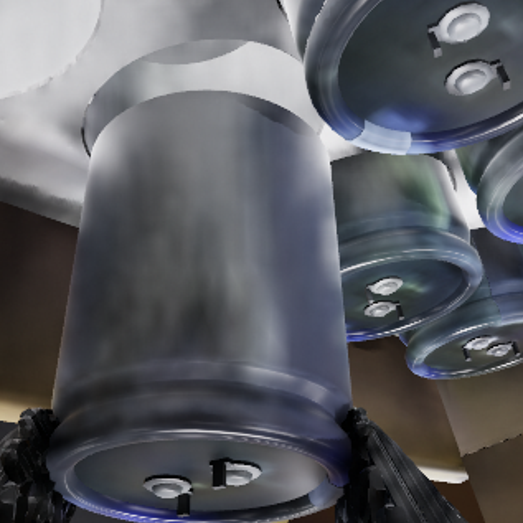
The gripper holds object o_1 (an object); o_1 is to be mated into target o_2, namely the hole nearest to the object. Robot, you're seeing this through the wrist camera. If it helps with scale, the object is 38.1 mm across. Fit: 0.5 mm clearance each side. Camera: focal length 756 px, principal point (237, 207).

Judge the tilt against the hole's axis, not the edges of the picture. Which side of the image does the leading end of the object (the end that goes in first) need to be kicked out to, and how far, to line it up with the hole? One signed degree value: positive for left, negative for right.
8°
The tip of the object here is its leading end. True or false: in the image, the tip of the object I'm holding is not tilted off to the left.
True
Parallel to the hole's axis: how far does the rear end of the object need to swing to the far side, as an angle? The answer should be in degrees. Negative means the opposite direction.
5
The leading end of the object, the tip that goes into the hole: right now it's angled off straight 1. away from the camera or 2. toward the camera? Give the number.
1
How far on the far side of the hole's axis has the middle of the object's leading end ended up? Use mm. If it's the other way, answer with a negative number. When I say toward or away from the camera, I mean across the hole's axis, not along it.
1.9
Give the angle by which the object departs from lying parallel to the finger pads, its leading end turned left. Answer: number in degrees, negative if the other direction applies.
0
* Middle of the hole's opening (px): (206, 129)
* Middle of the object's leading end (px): (211, 170)
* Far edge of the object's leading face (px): (220, 238)
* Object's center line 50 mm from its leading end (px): (201, 487)
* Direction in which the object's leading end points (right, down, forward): [0.00, -0.80, 0.60]
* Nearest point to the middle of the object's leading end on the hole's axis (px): (212, 163)
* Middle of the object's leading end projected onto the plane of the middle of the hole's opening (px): (205, 137)
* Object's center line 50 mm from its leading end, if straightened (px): (262, 490)
